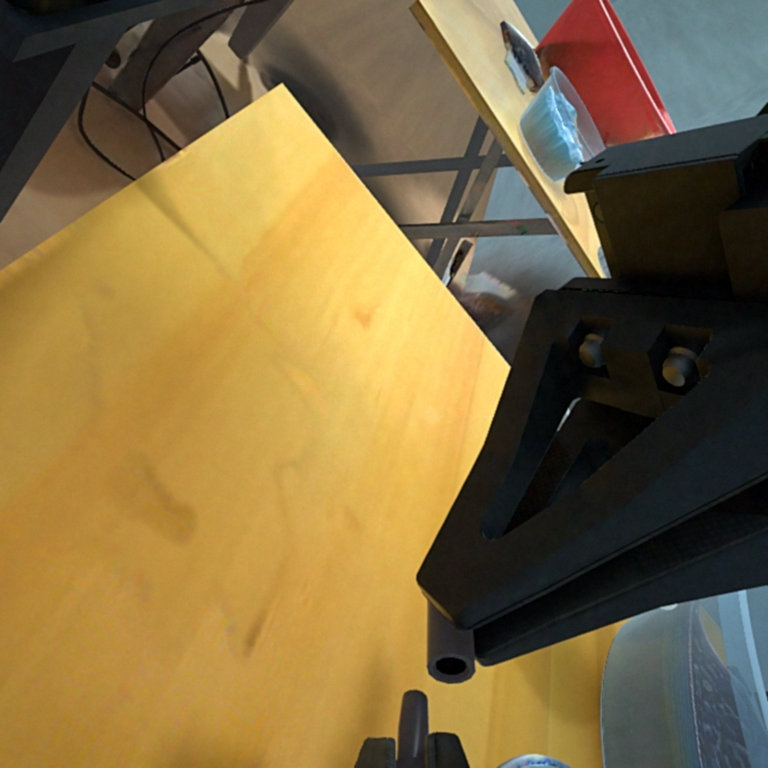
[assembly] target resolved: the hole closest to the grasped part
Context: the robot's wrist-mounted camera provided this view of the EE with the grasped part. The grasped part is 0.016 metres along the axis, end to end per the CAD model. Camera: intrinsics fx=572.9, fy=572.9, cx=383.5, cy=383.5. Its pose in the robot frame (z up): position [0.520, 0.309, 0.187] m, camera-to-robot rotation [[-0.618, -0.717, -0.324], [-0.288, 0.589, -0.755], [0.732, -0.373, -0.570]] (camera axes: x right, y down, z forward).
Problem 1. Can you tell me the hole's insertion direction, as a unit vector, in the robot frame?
[0.00, -0.97, -0.25]

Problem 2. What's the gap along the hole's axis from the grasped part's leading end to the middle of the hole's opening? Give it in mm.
3.2 mm

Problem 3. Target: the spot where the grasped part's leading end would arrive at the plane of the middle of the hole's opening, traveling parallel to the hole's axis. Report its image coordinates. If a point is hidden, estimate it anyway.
x=415, y=681

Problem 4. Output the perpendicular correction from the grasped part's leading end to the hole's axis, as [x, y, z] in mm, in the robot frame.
[-0.3, -1.9, 7.3]

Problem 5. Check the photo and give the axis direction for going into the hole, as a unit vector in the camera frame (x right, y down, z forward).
[0.09, -0.48, 0.87]

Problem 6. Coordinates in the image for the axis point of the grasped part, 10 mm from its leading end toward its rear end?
x=412, y=754

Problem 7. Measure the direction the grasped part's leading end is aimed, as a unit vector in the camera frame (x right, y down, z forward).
[0.09, -0.38, 0.92]

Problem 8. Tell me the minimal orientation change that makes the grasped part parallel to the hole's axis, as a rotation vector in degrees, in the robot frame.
[-4, -1, 5]

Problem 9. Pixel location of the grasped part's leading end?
x=414, y=698

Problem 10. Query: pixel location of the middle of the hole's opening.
x=451, y=668

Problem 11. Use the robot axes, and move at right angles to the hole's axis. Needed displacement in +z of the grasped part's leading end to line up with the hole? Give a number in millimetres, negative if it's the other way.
7.3

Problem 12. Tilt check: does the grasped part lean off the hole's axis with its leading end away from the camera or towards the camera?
Away

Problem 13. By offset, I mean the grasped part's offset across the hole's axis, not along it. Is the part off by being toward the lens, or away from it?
Away from the lens, 4.3 mm.

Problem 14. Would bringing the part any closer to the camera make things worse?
No

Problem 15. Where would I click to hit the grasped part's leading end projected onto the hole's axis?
x=451, y=685

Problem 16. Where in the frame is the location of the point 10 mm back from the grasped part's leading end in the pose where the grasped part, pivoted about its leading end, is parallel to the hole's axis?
x=412, y=758

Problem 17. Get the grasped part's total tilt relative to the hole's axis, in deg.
6.0
